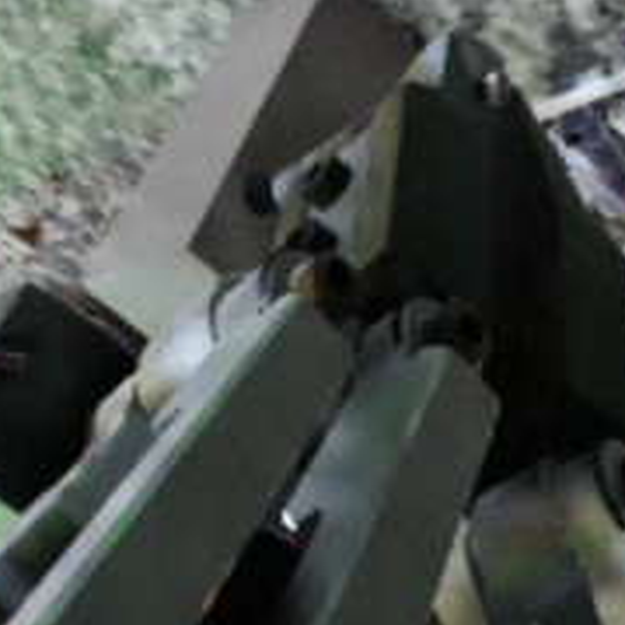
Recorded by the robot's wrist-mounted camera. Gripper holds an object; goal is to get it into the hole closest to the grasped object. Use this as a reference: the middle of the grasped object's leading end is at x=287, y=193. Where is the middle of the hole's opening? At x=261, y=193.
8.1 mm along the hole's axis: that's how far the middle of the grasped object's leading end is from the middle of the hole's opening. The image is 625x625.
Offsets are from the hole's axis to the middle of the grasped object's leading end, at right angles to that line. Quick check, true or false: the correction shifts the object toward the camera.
False
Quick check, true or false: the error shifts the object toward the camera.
True
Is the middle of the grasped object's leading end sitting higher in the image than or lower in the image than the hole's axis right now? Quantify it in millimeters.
lower, 1.5 mm
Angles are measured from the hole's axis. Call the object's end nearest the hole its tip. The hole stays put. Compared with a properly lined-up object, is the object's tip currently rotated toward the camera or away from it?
The tip is rotated 2.3° away from the camera.
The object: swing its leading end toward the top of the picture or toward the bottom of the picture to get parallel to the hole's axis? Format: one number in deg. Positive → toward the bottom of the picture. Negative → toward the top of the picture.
-9.7
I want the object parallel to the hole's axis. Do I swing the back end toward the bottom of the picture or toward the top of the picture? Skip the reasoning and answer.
down
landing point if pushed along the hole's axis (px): x=256, y=204
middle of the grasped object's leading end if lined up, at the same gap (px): x=292, y=183
